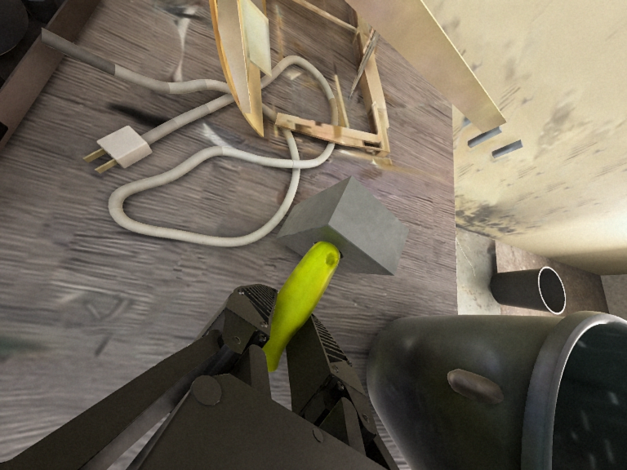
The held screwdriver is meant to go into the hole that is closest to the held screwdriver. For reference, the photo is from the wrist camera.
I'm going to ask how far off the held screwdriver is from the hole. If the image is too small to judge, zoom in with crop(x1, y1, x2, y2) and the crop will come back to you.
crop(230, 160, 440, 370)
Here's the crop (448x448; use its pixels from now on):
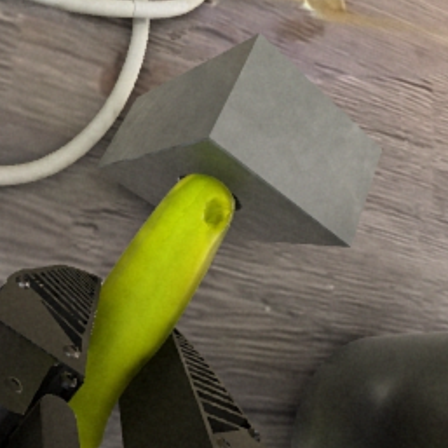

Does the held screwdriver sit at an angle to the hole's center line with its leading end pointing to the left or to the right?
right

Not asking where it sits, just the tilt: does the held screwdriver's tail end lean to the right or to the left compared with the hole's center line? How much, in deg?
left, 7 degrees

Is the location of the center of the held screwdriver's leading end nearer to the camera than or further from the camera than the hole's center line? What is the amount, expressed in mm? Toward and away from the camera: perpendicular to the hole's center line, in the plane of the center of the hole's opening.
nearer, 16 mm

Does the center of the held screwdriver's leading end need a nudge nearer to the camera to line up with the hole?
no
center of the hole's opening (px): [208, 193]
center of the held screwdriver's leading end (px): [216, 182]
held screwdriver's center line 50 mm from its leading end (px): [135, 310]
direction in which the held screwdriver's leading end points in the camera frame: [0.54, -0.79, 0.31]
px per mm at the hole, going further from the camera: 0.8
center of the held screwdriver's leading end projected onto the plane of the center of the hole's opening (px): [216, 181]
